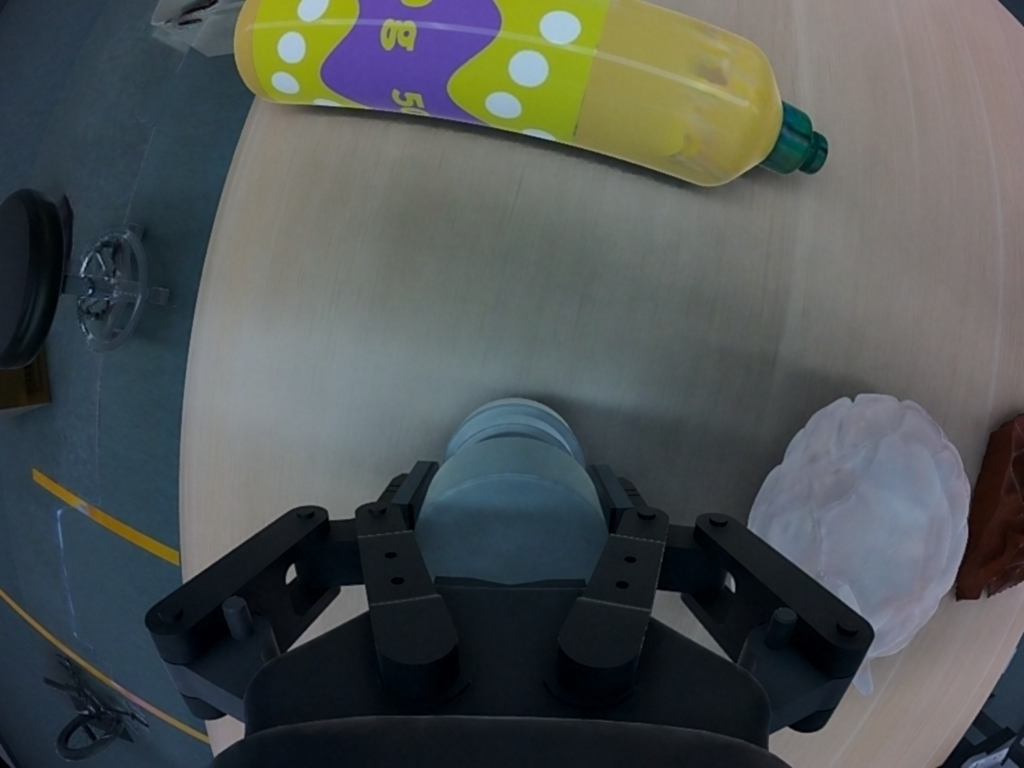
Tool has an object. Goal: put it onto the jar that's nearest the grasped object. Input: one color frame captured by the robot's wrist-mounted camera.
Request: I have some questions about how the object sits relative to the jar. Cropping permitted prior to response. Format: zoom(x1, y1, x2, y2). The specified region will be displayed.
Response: zoom(350, 390, 620, 660)
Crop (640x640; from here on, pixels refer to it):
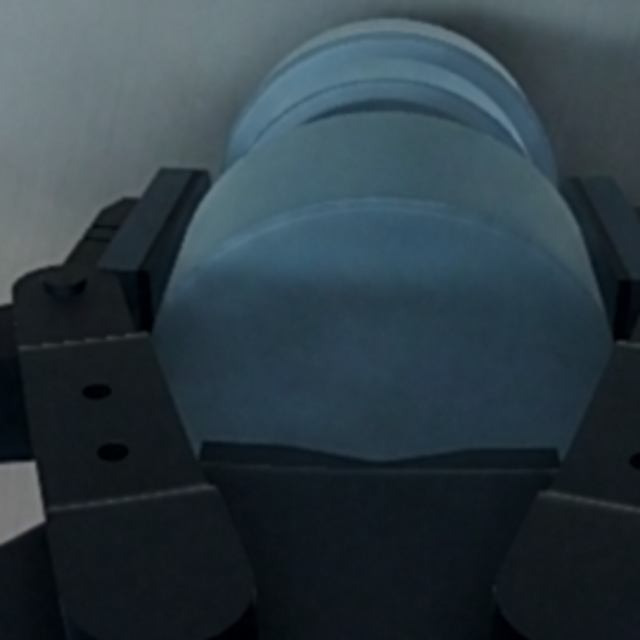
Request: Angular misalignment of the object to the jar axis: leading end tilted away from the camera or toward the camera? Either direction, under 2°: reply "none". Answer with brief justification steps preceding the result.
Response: If it were straight, the object would be seen about 21° from end-on
It's seen about 33° from end-on
Its tail end leans 33 - 21 = 12° away from the camera, so its leading end points toward the camera
=> Toward
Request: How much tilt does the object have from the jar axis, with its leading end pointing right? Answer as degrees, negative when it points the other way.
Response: -1
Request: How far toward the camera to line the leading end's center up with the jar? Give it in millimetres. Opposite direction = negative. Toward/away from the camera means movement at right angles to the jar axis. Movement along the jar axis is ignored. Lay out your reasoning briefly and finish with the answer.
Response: Leading end at [383, 299], jar at [385, 239]
Gap along the axis ≈ 6.8 mm
Pushed straight on, it lands at [384, 281]
Its miss has a component of 42.1 px away from the camera
Scale that way ≈ 6.99 px/mm
Offset = 42.1 / 6.99 = 6.0 mm
=> 6.0
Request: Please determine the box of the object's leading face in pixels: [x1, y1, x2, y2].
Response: [178, 111, 588, 453]
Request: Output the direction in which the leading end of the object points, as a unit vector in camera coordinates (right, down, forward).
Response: [0.01, -0.29, 0.96]
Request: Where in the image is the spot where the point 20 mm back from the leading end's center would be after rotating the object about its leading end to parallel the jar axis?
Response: [380, 362]
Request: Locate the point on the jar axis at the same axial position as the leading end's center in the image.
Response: [384, 255]
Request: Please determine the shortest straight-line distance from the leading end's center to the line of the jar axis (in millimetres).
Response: 6.0 mm
